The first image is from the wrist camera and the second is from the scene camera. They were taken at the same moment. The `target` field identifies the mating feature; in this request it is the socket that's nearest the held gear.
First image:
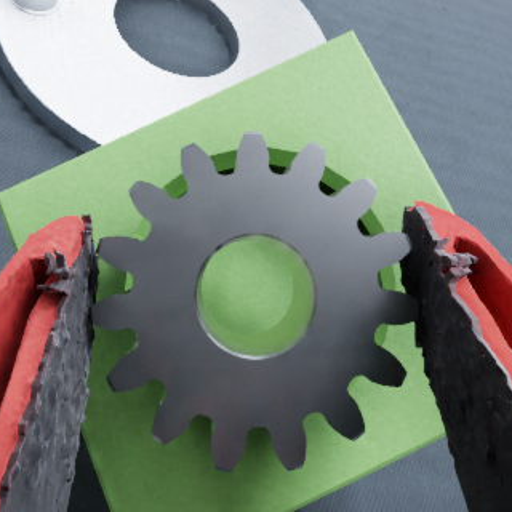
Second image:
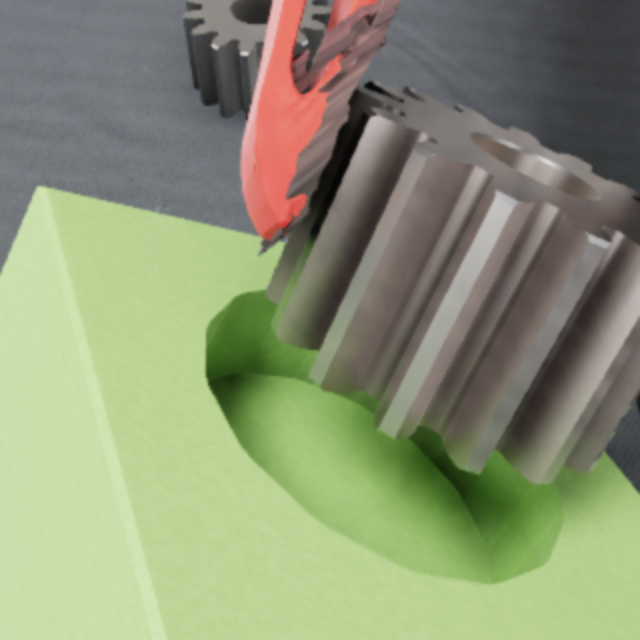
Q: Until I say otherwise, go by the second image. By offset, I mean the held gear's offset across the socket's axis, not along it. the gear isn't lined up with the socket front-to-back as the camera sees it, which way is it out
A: back, away from the camera
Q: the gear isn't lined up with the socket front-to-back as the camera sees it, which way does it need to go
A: forward, toward the camera
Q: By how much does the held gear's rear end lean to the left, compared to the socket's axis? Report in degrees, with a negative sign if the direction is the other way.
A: 6
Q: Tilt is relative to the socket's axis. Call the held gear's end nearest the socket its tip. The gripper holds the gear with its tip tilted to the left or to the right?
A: The tip is tilted to the right.
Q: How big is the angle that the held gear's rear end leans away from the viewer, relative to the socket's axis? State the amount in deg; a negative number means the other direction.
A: 2
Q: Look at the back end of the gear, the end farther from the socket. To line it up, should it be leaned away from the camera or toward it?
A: Toward it
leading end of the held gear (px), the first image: (247, 286)
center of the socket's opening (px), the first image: (258, 277)
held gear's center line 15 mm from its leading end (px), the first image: (251, 291)
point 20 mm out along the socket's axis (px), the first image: (254, 272)
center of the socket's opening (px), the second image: (391, 412)
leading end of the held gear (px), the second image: (434, 360)
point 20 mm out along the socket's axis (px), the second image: (480, 279)
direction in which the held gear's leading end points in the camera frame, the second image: [-0.40, 0.86, 0.31]
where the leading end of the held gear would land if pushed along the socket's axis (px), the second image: (402, 408)
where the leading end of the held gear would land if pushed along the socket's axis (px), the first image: (249, 288)
